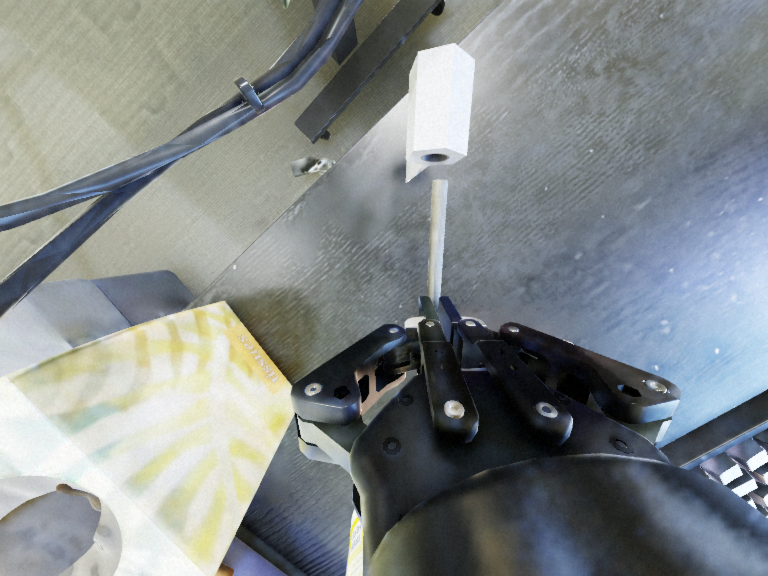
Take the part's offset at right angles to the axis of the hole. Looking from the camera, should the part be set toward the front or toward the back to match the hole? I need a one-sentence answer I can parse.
It should be set toward the front.
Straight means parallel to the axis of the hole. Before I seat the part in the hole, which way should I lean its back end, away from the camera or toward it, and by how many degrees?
Toward the camera, by 9 degrees.
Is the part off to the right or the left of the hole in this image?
The right
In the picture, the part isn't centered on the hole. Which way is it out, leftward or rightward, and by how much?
Rightward, 3.6 mm
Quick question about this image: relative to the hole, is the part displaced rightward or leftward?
It's displaced rightward.
